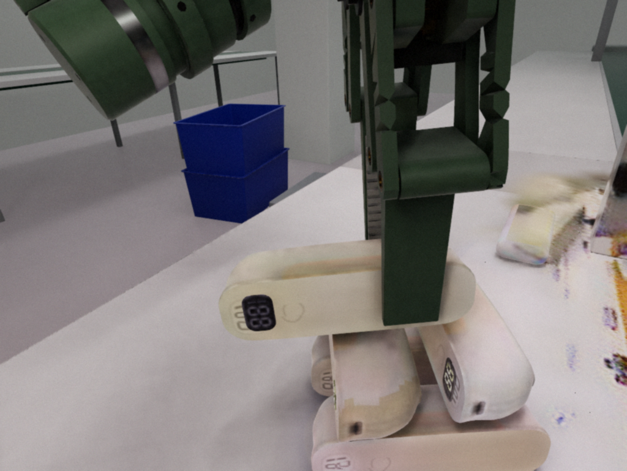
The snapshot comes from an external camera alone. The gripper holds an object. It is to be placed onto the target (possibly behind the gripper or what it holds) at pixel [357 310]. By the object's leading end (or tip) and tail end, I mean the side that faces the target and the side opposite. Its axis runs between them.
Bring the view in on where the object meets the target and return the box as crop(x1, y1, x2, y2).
crop(180, 121, 530, 471)
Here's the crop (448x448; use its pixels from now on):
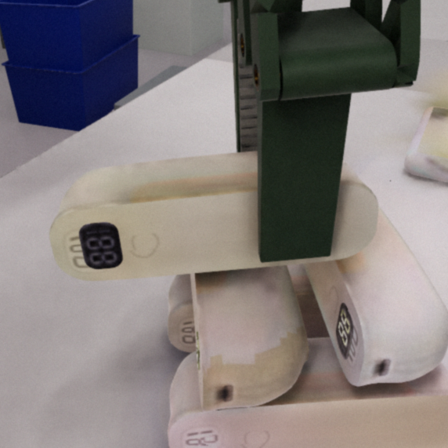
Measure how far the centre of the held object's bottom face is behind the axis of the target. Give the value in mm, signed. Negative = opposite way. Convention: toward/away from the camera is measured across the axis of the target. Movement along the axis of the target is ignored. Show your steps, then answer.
Leading end at [211, 247], target at [226, 243]
Gap along the axis ≈ 7.3 mm
Pushed straight on, it lands at [211, 262]
Its miss has a component of 19.7 px toward the viewer
Scale that way ≈ 1.62 px/mm
Offset = 19.7 / 1.62 = 12.2 mm
Answer: -12.2
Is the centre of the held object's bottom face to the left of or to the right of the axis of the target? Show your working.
Leading end at [211, 247], target at [226, 243]
Gap along the axis ≈ 7.3 mm
Pushed straight on, it lands at [211, 262]
Its miss has a component of 14.3 px to the left
Scale that way ≈ 2.53 px/mm
Offset = 14.3 / 2.53 = 5.7 mm
Answer: left
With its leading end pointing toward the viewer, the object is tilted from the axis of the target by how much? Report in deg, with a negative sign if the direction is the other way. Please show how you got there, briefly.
If it were straight, the object would be seen about 51° from end-on
It's seen about 51° from end-on
Its tail end leans 51 - 51 = 0°
Answer: 0
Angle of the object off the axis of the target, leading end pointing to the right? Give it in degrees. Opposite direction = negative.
4
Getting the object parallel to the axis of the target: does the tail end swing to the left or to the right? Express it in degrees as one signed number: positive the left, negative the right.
-4
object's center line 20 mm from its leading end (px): [208, 203]
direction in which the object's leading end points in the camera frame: [0.09, 0.88, 0.46]
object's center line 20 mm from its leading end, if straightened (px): [212, 203]
